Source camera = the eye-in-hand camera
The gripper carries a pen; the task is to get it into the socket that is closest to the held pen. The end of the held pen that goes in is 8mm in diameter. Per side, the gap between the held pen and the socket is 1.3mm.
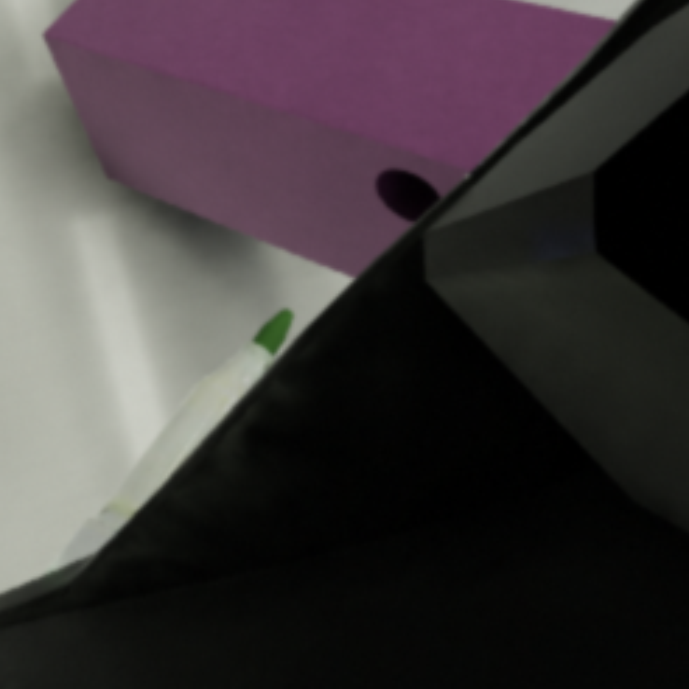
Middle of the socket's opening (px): [409, 197]
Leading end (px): [289, 311]
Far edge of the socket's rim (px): [396, 214]
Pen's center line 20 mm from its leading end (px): [202, 433]
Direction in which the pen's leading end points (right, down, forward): [0.56, -0.73, 0.38]
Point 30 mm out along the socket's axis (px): [294, 359]
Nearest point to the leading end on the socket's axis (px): [305, 343]
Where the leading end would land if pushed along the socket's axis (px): [397, 162]
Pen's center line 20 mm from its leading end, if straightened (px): [199, 436]

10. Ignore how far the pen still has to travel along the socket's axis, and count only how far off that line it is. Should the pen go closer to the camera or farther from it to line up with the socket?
Farther

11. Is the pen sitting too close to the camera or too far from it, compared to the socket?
Too close

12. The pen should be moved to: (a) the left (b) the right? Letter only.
b

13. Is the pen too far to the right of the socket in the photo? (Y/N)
N

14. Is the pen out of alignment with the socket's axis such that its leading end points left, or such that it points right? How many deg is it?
0°

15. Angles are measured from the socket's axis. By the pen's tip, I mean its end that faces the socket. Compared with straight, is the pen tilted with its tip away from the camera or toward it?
It's tilted with its tip away from the camera.

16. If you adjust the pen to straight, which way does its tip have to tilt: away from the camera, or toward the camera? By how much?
Toward the camera, 4 degrees
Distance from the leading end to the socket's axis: 6.7 mm
